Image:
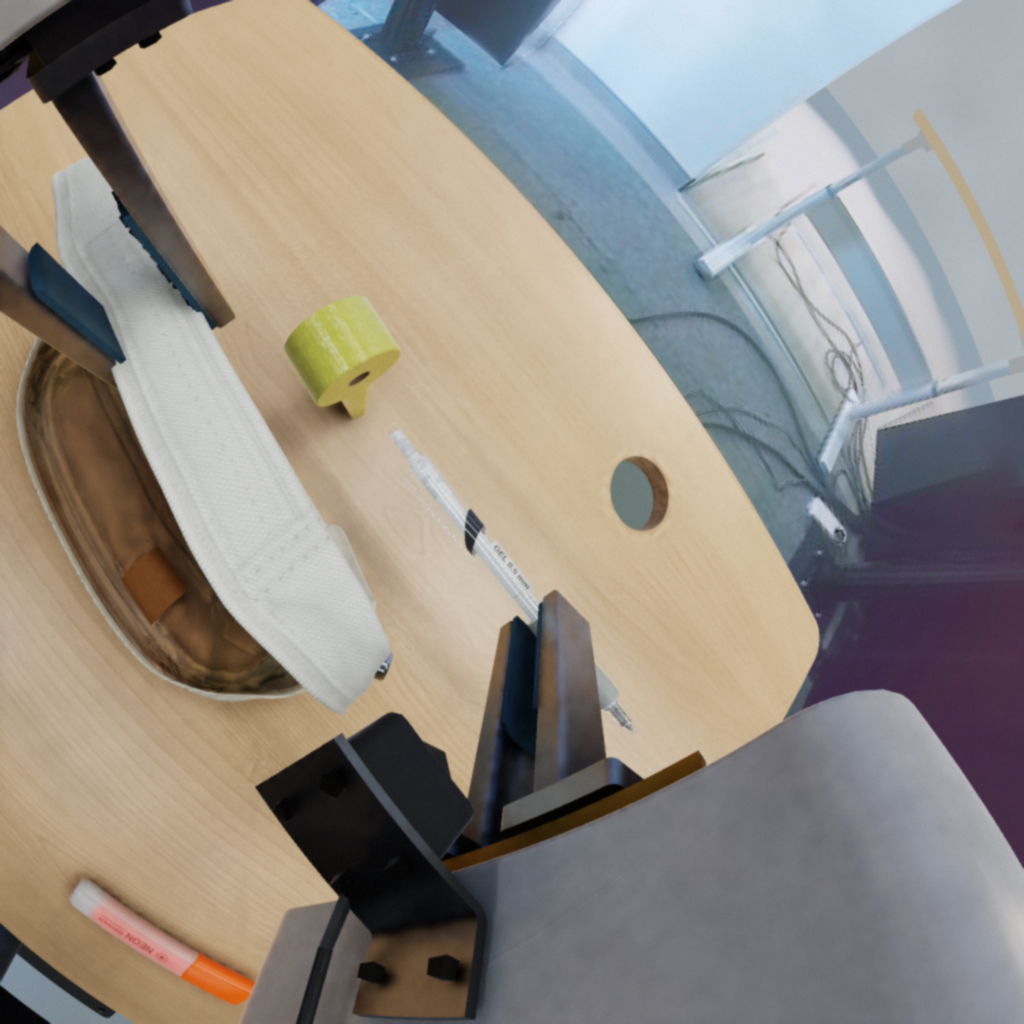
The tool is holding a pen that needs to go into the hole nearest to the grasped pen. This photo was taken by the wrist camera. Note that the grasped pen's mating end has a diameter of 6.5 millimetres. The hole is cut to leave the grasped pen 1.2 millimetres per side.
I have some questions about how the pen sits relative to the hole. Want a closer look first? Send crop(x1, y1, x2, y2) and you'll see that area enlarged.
crop(320, 360, 520, 560)
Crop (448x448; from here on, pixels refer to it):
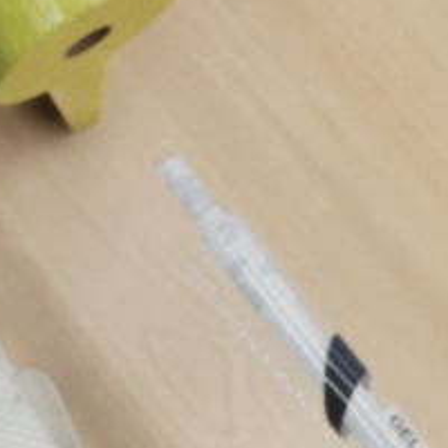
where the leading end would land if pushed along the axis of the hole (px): (86, 39)
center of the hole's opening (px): (88, 41)
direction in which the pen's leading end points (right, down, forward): [-0.62, -0.78, 0.05]
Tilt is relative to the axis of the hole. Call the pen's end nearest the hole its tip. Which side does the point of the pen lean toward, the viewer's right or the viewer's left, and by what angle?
The viewer's left, 4°
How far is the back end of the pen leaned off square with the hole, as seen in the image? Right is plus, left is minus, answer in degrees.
4°
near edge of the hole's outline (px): (85, 36)
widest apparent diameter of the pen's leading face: 34 px
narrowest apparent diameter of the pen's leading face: 11 px
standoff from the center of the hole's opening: 22.7 mm
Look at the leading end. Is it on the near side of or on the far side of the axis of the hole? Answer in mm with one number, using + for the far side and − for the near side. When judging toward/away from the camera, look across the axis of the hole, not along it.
-2.5
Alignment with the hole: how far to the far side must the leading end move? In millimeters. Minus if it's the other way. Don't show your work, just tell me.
+2.5
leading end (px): (157, 150)
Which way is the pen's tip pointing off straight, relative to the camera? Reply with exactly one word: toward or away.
away
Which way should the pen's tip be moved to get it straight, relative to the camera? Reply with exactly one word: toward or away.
toward
